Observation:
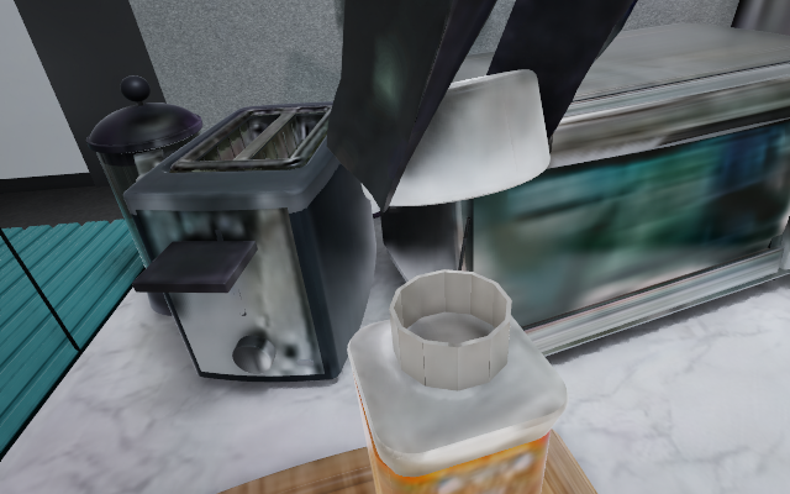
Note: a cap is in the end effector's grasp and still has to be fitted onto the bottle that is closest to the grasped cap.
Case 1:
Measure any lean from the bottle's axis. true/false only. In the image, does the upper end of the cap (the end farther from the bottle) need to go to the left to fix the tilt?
false
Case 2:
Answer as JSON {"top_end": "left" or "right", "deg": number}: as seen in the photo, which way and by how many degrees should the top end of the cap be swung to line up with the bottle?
{"top_end": "right", "deg": 9}
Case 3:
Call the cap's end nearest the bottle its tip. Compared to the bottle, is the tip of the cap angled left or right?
Right.
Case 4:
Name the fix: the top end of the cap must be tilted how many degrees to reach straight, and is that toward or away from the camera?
12 degrees toward the camera
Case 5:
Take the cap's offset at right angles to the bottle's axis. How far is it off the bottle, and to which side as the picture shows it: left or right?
2 mm to the right
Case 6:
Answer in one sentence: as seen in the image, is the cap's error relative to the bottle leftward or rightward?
Its error is rightward.
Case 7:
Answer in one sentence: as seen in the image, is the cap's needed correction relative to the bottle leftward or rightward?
Its needed correction is leftward.
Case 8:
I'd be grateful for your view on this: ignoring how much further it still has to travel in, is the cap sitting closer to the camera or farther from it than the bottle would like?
closer
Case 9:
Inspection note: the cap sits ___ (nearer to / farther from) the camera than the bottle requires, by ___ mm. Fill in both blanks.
Nearer to, 12 mm
